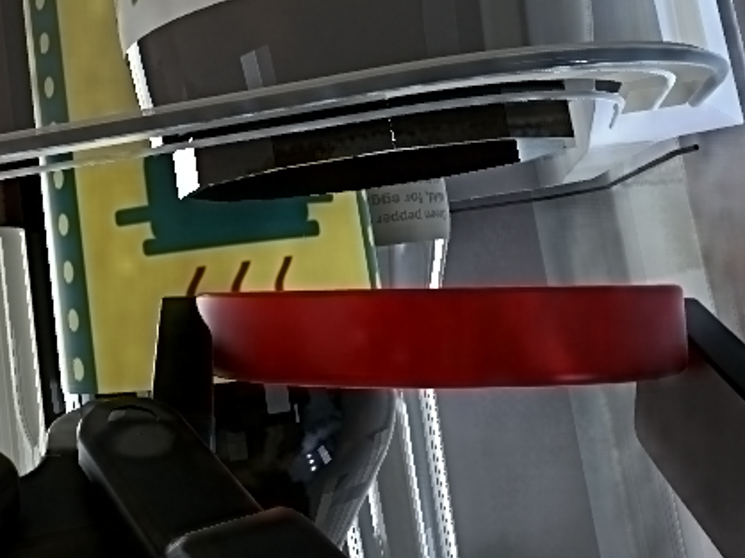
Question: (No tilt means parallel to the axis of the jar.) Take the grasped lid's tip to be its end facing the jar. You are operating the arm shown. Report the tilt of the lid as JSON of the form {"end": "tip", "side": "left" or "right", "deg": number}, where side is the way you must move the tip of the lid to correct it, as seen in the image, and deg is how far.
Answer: {"end": "tip", "side": "left", "deg": 5.3}

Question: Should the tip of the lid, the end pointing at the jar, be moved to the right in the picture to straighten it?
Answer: No

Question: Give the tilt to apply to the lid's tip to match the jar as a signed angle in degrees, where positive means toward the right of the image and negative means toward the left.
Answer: -5.3°

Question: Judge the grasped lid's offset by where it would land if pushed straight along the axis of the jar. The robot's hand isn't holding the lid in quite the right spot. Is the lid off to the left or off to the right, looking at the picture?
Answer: It's off to the right.

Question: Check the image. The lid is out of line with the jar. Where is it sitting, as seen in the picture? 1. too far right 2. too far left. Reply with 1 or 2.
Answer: 1
